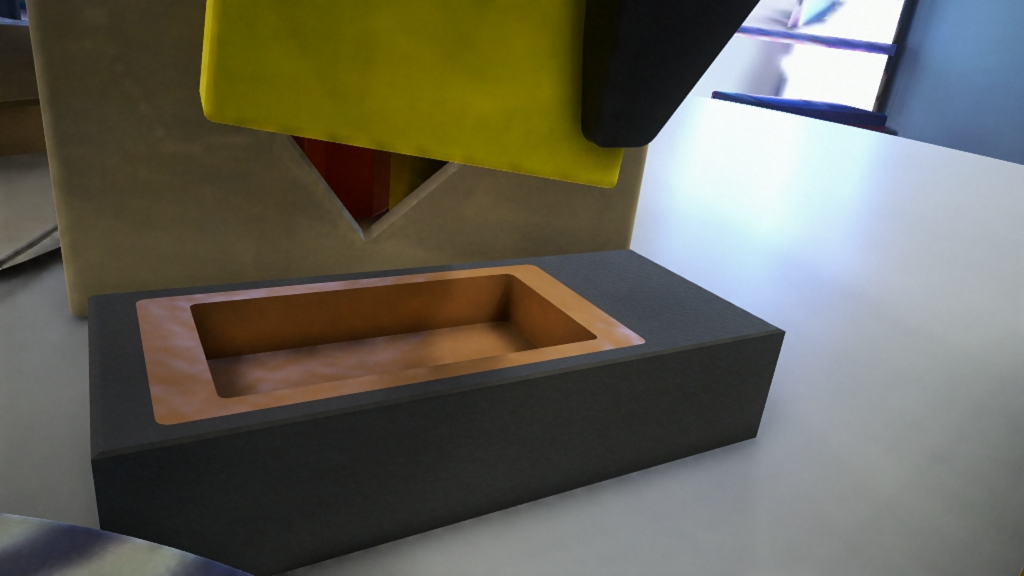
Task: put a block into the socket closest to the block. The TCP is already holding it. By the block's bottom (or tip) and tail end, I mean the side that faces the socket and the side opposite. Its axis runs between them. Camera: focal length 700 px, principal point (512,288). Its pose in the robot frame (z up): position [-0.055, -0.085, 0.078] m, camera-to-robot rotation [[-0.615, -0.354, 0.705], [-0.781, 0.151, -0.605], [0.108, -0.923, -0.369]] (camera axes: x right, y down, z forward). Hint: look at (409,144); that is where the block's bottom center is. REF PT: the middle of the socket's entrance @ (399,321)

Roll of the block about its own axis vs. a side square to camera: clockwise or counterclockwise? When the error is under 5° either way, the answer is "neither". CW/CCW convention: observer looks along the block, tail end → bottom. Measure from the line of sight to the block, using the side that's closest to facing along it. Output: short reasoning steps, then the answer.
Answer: Across its bottom, its midline runs from (200,107) to (573,172)
Square to the camera, that would run from (208,102) to (591,181)
So it's rolled about 17° counterclockwise
Final answer: counterclockwise

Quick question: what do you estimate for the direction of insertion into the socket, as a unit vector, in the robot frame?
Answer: [0.00, 0.00, -1.00]

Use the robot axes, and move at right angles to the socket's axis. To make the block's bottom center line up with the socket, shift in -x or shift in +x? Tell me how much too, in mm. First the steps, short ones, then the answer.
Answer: Move right ≈ -0.2 mm, along [-0.51, -0.86, 0.00]
Move away from the camera ≈ 0.1 mm, along [0.86, -0.51, 0.00]
x: -0.2 × -0.51 + 0.1 × 0.86 = 0.2 mm
Final answer: +x, 0.2 mm

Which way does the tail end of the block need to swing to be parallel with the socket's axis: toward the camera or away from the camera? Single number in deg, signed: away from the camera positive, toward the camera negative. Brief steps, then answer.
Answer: If it were straight, the block would be seen about 79° from end-on
It's seen about 84° from end-on
Its tail end leans 84 - 79 = 5° away from the camera, so its bottom points toward the camera
Final answer: -5

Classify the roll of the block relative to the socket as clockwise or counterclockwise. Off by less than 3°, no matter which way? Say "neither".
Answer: clockwise

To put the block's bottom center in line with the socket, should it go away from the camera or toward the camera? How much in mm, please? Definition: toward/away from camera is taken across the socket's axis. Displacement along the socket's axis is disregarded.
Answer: away, 0.1 mm

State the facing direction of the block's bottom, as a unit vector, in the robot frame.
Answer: [-0.02, 0.15, -0.99]

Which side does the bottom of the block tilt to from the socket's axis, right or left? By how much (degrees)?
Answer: left, 7°

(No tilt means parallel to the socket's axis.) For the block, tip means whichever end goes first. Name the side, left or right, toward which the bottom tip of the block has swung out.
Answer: left

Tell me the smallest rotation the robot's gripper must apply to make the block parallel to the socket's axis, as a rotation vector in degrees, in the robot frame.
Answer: [-8, -1, 0]
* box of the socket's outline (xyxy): [188, 273, 600, 400]
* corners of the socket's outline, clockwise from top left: (188,304), (511,273), (600,338), (218,400)
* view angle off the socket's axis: 65°
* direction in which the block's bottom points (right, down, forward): [-0.21, 0.94, 0.26]
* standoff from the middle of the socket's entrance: 30.9 mm
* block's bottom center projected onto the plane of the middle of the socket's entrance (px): (399,322)
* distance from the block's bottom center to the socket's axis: 0.2 mm
